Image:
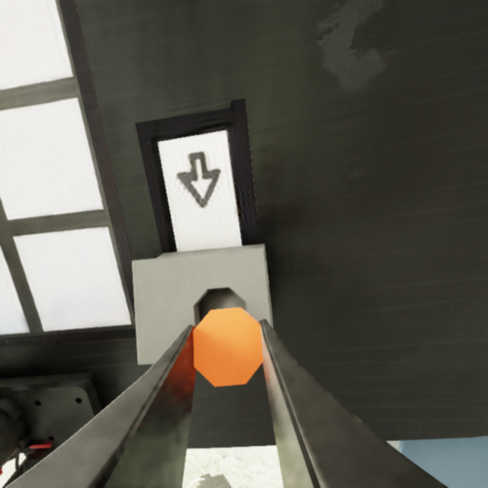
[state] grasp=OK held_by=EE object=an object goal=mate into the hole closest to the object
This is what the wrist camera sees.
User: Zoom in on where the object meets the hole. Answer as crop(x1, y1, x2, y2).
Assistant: crop(160, 240, 330, 410)
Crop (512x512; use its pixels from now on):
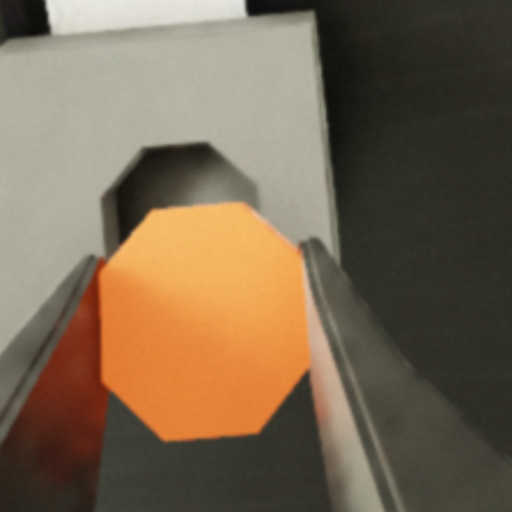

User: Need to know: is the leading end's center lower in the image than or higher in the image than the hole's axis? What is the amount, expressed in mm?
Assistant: 5 mm lower

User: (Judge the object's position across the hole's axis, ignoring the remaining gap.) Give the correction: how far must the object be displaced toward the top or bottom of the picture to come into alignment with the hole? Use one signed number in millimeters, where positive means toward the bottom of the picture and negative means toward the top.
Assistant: -5 mm

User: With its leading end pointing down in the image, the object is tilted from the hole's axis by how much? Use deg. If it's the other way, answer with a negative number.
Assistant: 9.0

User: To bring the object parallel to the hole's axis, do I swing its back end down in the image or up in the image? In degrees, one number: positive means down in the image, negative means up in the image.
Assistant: 9.0

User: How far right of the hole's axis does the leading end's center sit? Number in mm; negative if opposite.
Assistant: 11

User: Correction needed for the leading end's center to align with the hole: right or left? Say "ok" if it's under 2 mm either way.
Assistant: Left

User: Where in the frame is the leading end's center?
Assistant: (213, 299)

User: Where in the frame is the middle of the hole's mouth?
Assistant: (181, 224)

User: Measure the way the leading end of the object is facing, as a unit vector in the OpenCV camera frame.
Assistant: [0.02, 0.23, 0.97]

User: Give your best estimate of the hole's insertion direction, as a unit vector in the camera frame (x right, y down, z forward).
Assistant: [0.08, 0.07, 0.99]

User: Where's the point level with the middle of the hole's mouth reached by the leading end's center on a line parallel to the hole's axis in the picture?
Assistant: (235, 251)

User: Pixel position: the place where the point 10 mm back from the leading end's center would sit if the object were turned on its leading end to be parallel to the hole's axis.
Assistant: (204, 319)
